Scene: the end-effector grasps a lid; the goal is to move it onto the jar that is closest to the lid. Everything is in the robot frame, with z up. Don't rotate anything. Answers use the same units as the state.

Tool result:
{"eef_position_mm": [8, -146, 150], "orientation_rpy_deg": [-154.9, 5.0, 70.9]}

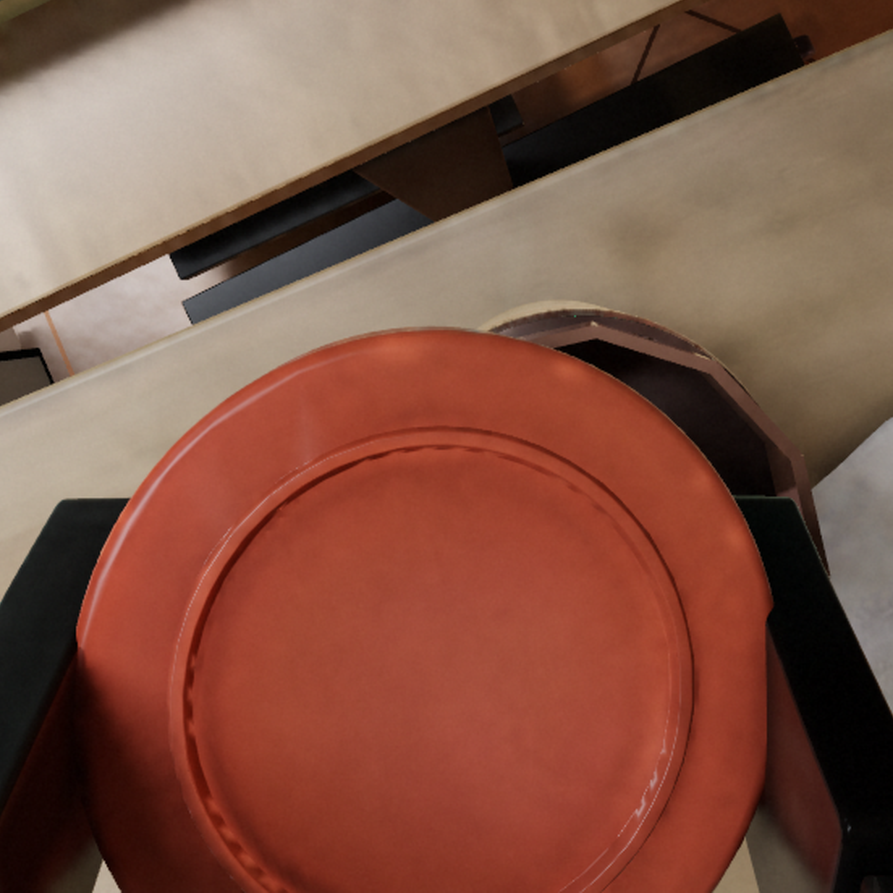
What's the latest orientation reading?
[-154.9, 5.0, 70.9]

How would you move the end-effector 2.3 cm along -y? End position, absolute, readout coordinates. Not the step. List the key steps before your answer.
Now at [8, -146, 150]
Move by [0, -23, 0]
x: 8 + 0 = 8
y: -146 - 23 = -169
z: 150 + 0 = 150
Final answer: [8, -169, 150]
